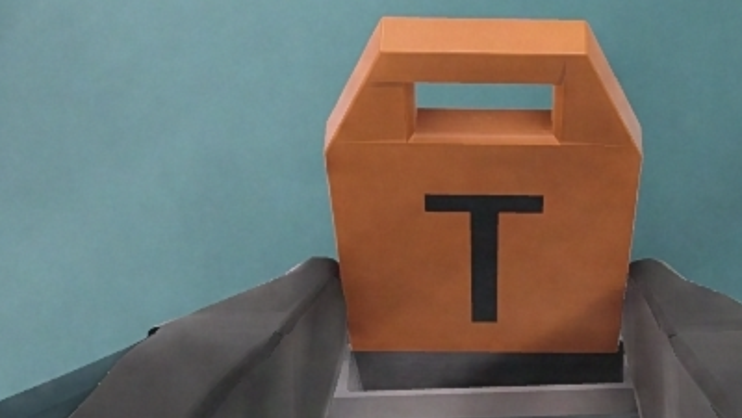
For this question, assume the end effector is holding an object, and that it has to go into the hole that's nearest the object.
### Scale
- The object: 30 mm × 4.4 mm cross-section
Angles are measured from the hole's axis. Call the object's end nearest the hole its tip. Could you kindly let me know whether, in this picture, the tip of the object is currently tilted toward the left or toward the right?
The tip is tilted toward the left.
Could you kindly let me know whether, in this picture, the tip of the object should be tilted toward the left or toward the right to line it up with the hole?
The tip should be tilted toward the right.
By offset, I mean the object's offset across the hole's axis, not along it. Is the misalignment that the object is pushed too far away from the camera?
Yes
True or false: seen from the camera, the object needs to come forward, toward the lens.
True
